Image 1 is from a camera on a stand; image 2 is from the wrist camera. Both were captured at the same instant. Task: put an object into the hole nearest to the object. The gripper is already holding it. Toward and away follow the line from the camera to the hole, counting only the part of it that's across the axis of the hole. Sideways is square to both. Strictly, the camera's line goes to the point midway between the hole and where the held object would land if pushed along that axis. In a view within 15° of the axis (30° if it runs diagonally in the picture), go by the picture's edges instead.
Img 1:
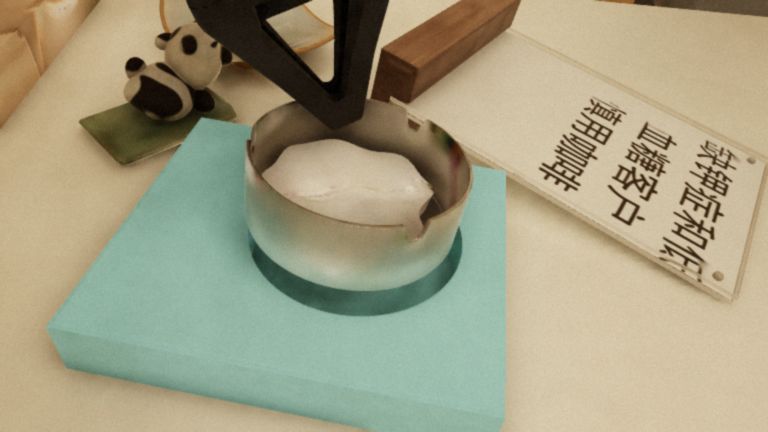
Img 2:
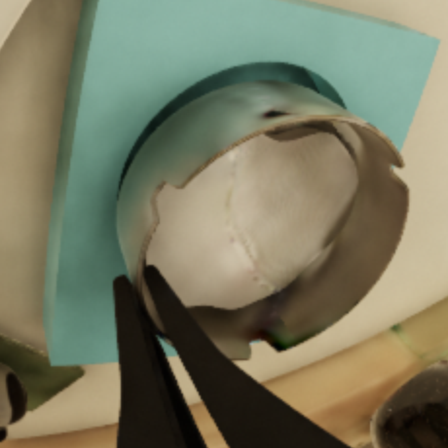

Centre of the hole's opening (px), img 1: (357, 230)
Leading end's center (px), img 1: (351, 215)
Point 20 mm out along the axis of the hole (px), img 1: (360, 191)
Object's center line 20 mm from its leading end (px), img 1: (358, 174)
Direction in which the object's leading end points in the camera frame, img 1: [-0.18, 0.76, 0.63]
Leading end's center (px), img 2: (245, 202)
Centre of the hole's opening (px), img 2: (246, 185)
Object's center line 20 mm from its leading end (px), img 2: (273, 237)
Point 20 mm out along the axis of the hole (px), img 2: (277, 221)
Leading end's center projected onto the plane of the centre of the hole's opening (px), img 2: (238, 193)
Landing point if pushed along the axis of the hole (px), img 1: (350, 224)

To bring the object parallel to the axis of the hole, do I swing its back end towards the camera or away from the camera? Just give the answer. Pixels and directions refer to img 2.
Away

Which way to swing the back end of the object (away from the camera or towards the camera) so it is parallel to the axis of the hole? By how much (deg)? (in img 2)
Away, 5 deg

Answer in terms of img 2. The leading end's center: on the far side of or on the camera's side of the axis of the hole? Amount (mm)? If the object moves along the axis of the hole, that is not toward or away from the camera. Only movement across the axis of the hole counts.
Far side, 1 mm
